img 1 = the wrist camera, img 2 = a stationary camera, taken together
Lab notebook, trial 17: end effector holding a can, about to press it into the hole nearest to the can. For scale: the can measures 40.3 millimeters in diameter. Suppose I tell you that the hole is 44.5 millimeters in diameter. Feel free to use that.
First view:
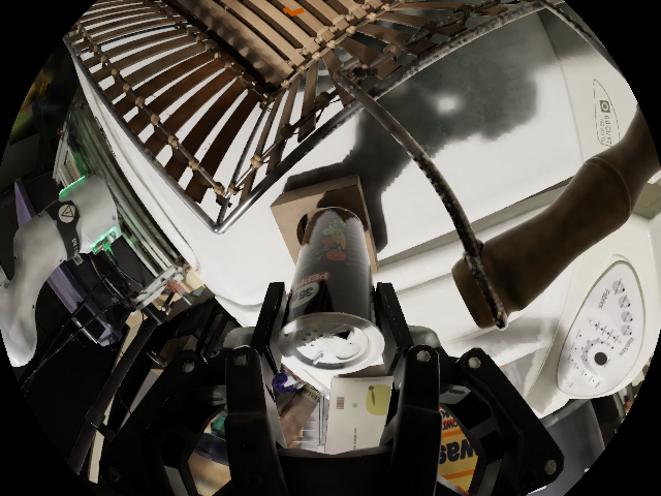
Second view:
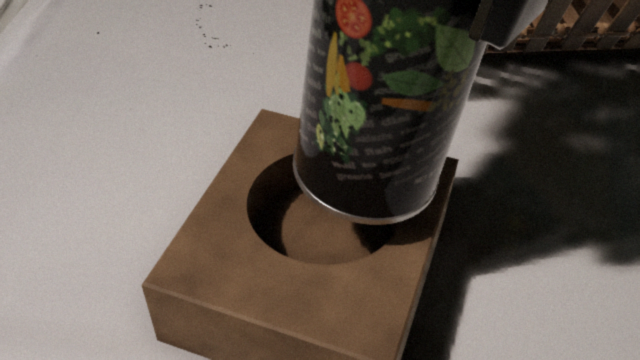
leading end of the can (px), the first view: (334, 233)
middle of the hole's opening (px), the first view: (325, 235)
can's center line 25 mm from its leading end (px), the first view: (333, 253)
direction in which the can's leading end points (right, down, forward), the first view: [0.03, -0.51, 0.86]
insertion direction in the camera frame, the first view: [0.11, -0.54, 0.84]
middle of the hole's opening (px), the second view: (324, 202)
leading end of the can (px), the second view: (365, 168)
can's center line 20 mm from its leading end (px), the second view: (378, 114)
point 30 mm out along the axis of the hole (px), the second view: (328, 122)
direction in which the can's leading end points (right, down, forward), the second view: [-0.11, 0.68, 0.72]
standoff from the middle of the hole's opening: 12 mm
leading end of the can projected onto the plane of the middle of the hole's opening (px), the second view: (362, 197)
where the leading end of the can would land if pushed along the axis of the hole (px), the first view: (335, 226)
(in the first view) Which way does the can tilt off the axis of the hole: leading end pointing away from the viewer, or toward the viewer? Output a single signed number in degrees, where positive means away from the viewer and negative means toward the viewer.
3
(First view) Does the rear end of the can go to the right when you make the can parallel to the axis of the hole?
no
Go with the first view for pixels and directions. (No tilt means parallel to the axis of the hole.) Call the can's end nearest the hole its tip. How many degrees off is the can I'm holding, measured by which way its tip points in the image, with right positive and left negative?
-4°
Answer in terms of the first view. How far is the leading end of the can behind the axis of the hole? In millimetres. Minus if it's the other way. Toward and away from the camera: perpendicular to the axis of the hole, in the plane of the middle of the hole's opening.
-9
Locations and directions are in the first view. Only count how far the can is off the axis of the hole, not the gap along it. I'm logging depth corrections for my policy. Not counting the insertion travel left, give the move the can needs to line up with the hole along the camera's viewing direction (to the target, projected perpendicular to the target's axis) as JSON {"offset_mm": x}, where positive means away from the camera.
{"offset_mm": 9}
